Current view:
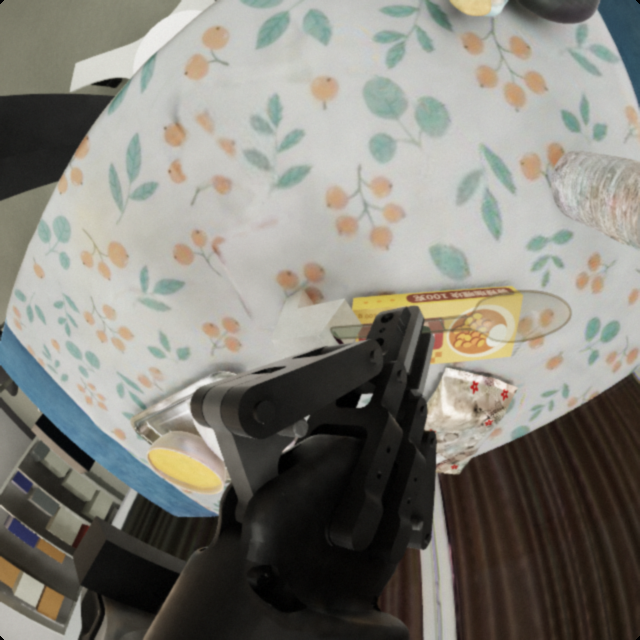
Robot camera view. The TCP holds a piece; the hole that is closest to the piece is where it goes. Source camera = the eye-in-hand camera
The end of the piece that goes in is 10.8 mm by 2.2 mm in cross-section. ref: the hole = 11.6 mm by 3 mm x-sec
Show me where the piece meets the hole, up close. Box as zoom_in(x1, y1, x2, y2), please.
zoom_in(290, 280, 390, 380)
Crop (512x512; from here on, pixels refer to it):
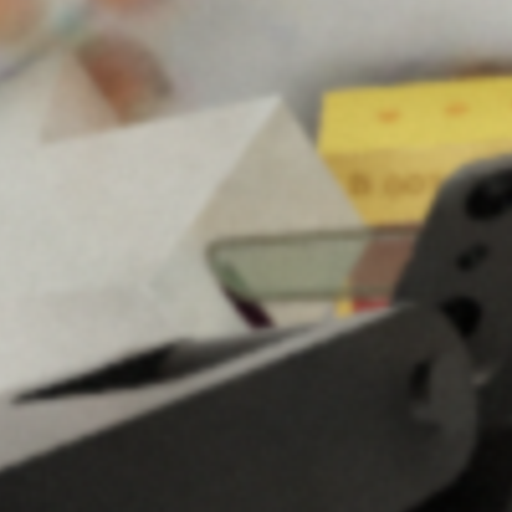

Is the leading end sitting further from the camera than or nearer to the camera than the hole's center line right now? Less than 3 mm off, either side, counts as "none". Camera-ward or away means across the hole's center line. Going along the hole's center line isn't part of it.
Nearer

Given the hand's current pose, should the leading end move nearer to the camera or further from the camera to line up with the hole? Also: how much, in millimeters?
Further, 5.8 mm
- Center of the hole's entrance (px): [250, 309]

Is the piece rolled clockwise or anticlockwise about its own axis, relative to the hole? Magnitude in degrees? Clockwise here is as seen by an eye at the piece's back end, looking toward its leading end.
Anticlockwise, 3°

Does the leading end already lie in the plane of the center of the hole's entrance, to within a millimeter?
Yes
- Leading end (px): [214, 273]
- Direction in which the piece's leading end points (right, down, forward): [-0.68, 0.09, 0.72]
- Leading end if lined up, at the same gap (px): [251, 309]
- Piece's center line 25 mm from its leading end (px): [378, 260]
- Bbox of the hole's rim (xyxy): [223, 271, 277, 347]
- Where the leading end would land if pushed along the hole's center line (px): [213, 273]
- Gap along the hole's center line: 0.2 mm

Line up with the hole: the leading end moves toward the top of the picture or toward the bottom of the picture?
Down
